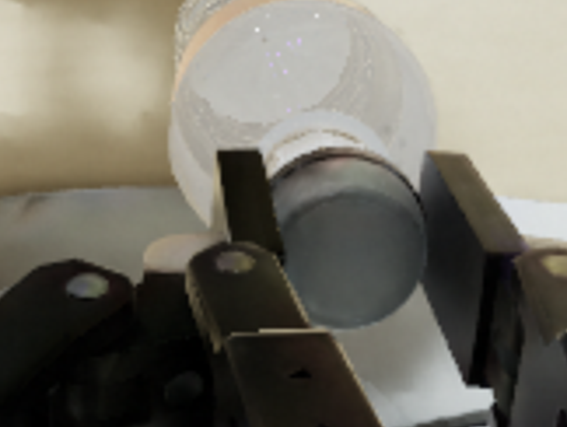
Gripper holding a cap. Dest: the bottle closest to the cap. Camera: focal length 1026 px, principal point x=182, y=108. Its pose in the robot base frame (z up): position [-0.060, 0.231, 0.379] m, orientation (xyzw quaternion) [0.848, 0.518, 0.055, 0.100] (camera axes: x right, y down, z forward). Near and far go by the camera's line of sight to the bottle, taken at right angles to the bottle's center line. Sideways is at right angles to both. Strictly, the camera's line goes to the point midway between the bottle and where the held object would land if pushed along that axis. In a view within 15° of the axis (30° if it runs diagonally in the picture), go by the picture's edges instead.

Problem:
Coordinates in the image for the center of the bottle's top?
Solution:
x=325, y=199
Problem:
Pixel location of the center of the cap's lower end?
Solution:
x=335, y=229
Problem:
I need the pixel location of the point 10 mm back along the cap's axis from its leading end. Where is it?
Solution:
x=346, y=257
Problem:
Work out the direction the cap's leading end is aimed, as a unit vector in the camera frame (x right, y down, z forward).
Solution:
[-0.02, -0.32, 0.95]
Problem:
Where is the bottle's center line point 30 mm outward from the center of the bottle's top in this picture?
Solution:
x=347, y=254
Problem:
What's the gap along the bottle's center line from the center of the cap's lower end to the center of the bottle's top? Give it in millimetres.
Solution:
30.5 mm
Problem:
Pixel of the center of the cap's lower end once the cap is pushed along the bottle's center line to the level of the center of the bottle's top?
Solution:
x=314, y=176
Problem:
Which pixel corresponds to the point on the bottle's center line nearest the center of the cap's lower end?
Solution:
x=347, y=255
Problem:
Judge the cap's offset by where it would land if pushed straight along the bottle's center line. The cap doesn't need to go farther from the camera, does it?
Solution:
Yes, it does.
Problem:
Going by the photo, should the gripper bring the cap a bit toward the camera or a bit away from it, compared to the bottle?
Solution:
A bit away from the camera, 5.0 mm.
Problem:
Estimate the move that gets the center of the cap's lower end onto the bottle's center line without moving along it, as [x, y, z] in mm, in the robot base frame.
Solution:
[5.1, -0.1, 0.0]
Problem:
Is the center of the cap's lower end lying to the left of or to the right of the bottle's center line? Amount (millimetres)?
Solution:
0.3 mm left
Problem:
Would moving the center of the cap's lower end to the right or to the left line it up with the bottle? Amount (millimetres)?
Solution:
0.3 mm right
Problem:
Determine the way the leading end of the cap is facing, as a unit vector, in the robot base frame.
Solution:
[-0.11, 0.02, -0.99]
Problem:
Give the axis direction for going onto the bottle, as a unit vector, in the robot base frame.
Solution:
[0.00, 0.00, -1.00]
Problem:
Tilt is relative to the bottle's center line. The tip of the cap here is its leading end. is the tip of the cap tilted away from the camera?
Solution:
no
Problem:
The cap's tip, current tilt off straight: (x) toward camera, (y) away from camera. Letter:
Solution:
x
